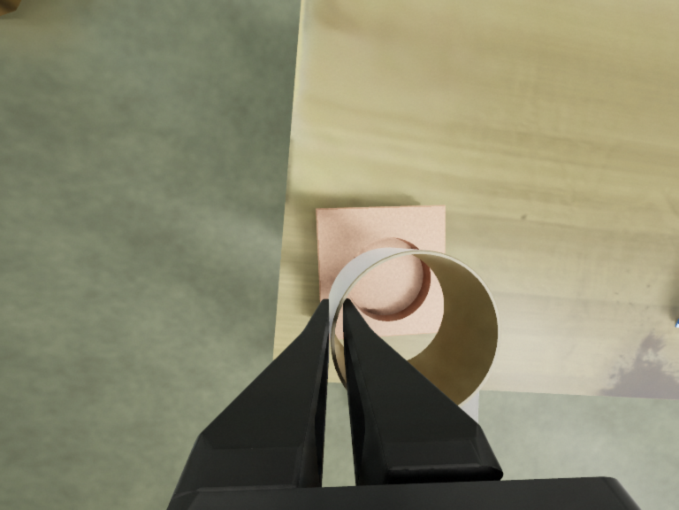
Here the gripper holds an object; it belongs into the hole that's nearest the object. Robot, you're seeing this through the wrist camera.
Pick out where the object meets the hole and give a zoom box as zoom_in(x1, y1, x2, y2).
zoom_in(230, 160, 490, 420)
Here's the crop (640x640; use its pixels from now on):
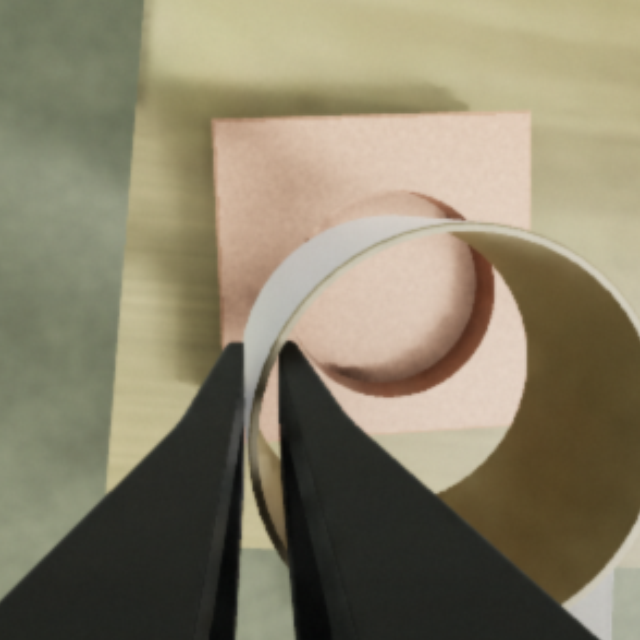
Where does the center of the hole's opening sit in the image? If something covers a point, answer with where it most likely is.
[393, 295]
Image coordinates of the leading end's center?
[389, 364]
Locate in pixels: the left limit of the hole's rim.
[289, 297]
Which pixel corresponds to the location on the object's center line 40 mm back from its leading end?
[447, 422]
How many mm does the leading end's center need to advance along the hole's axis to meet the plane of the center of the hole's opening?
67.7 mm
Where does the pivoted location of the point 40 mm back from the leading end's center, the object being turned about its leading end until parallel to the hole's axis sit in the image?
[446, 428]
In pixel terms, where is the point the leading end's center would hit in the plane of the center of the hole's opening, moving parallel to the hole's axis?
[339, 309]
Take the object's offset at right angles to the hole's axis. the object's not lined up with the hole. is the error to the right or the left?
to the left
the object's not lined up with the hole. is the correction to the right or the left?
to the right
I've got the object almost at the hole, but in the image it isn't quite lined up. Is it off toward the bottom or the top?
bottom
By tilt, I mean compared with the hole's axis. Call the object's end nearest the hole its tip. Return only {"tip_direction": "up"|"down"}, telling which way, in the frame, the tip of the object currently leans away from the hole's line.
{"tip_direction": "down"}
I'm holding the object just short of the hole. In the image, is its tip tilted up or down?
Down
